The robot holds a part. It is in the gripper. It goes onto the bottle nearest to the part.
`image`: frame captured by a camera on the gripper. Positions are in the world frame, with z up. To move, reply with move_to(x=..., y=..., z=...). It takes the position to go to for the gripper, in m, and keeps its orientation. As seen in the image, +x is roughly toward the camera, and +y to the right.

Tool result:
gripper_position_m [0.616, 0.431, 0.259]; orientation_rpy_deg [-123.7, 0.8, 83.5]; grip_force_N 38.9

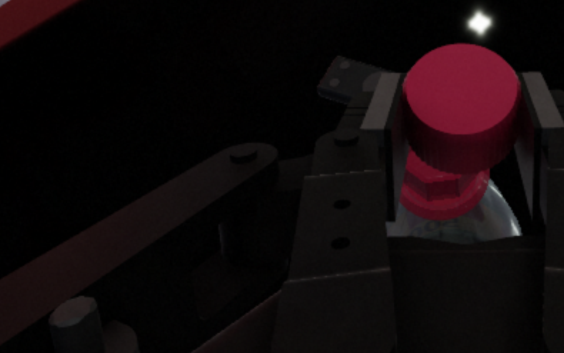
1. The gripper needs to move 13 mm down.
move_to(x=0.616, y=0.431, z=0.246)
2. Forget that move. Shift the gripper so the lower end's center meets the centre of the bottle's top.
move_to(x=0.609, y=0.424, z=0.236)
